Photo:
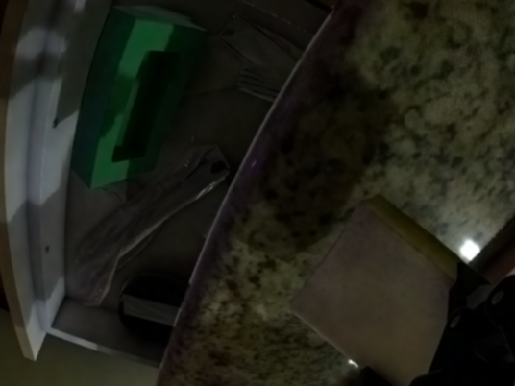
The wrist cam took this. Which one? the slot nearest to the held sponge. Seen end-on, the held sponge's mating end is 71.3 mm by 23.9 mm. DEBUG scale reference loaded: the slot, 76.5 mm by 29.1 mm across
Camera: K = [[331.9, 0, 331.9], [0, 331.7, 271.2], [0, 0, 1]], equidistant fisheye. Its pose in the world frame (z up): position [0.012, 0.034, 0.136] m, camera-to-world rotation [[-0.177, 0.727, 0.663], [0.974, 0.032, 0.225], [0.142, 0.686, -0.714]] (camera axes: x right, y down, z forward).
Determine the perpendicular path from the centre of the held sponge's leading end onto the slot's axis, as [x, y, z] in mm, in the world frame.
[4.4, 0.3, -2.9]

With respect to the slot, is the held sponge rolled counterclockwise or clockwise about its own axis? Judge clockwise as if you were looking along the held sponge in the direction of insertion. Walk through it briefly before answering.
Across its leading end, its midline runs from (298, 298) to (368, 195)
Matched to the slot, that would run from (295, 300) to (370, 194)
So it's rolled about 4° counterclockwise
Answer: Counterclockwise

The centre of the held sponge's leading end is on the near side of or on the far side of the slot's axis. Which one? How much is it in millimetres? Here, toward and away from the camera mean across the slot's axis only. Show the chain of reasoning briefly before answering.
Leading end at (328, 253), slot at (142, 108)
Gap along the axis ≈ 144.1 mm
Pushed straight in, it lands at (140, 103)
Its miss has a component of 5.3 px to the near side
Scale that way ≈ 1.06 px/mm
Offset = 5.3 / 1.06 = 5.0 mm
Answer: Near side, 5.0 mm

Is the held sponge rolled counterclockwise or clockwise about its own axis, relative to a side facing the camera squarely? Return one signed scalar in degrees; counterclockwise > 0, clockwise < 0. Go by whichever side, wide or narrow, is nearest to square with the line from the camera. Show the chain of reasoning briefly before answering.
Across its leading end, its midline runs from (298, 298) to (368, 195)
Square to the camera, that would run from (282, 310) to (375, 196)
So it's rolled about 34° counterclockwise
Answer: 34

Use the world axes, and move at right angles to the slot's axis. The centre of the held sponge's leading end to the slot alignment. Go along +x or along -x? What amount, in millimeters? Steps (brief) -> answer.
Move toward the bottom of the picture ≈ 1.6 mm, along [0.70, -0.58, 0.42]
Move to the far side ≈ 5.0 mm, along [0.65, 0.25, -0.72]
x: 1.6 × 0.7 + 5.0 × 0.65 = 4.4 mm
Answer: +x, 4.4 mm

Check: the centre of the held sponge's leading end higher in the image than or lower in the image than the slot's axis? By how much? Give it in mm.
Higher, 1.6 mm

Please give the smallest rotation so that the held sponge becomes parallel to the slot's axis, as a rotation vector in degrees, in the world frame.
[-3, 3, -2]

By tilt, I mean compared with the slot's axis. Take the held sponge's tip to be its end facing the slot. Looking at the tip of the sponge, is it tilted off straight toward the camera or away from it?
Away

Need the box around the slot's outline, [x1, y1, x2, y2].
[110, 49, 181, 164]

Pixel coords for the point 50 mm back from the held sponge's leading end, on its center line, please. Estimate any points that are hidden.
(412, 321)

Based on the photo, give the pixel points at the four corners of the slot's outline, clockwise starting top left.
(144, 49), (181, 53), (144, 156), (110, 164)

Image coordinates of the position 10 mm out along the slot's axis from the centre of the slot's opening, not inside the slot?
(151, 115)

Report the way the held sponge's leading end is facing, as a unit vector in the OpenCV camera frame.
[-0.77, -0.63, 0.09]

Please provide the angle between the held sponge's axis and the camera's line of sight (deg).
82°

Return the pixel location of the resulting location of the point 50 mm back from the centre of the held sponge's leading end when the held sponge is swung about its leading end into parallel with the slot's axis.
(410, 320)
